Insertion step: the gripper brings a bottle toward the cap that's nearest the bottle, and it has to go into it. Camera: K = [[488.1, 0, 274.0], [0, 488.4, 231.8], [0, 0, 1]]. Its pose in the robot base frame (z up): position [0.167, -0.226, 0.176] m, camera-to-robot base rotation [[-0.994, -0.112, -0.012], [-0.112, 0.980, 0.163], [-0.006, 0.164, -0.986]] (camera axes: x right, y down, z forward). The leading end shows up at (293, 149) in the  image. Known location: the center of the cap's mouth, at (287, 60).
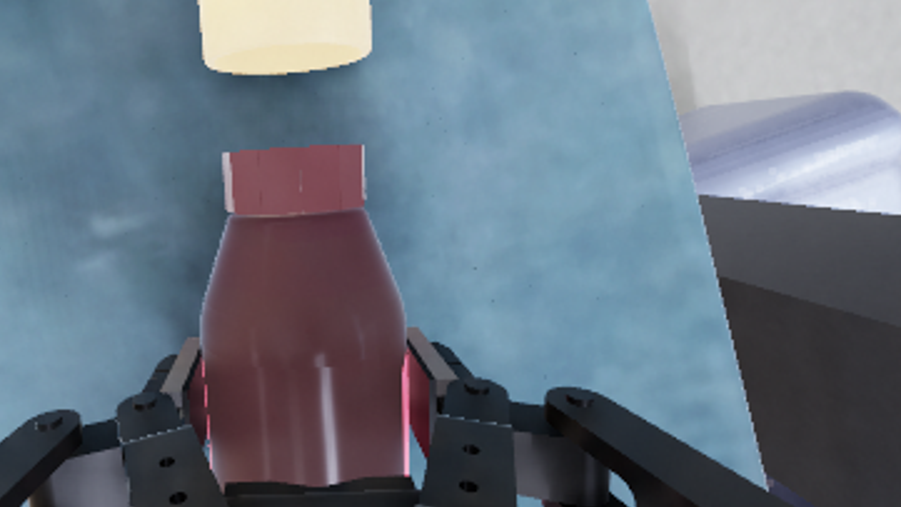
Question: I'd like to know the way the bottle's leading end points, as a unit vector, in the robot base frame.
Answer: [0.17, -0.99, -0.02]
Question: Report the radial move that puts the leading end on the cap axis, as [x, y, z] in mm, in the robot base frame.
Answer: [0.0, 0.0, -2.5]
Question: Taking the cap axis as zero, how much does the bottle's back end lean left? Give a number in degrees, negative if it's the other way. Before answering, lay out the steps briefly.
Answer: Leading end at (293, 149)
50 mm back along its center line: (302, 331)
If it were straight, that would be at (304, 329)
The difference has a component of 2.2 px left
At about 3.59 px/mm, that's 2.2 / 3.59 = 0.6 mm
Its back end leans asin(0.6 / 50) = 1° that way, so its leading end points right
Answer: 1
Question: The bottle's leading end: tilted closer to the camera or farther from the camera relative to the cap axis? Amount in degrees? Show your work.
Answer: Leading end at (293, 149)
50 mm back along its center line: (302, 331)
If it were straight, that would be at (304, 329)
The difference has a component of 1.5 px closer to the camera
At about 1.31 px/mm, that's 1.5 / 1.31 = 1.1 mm
Its back end leans asin(1.1 / 50) = 1° that way, so its leading end points farther from the camera
Answer: farther, 1 degree
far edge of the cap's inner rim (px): (288, 71)
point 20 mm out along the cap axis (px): (292, 138)
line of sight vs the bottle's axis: 88 degrees
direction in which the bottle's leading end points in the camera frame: [-0.06, -0.99, -0.14]
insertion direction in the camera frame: [-0.07, -0.98, -0.16]
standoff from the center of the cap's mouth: 22.9 mm
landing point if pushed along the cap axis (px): (287, 58)
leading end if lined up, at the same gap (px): (292, 149)
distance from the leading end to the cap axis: 2.5 mm
